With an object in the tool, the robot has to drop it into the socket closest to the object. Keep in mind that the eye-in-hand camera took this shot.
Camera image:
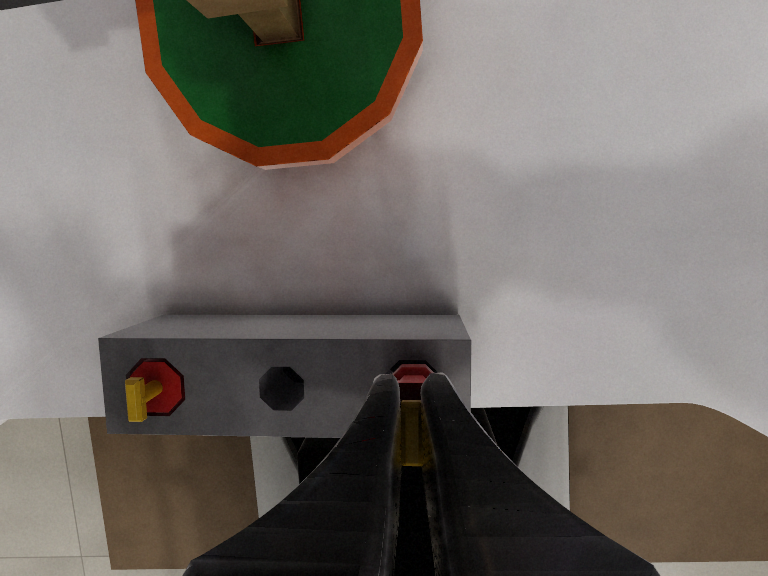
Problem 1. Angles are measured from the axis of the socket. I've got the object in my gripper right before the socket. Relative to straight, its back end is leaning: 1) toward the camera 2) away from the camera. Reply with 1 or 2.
1
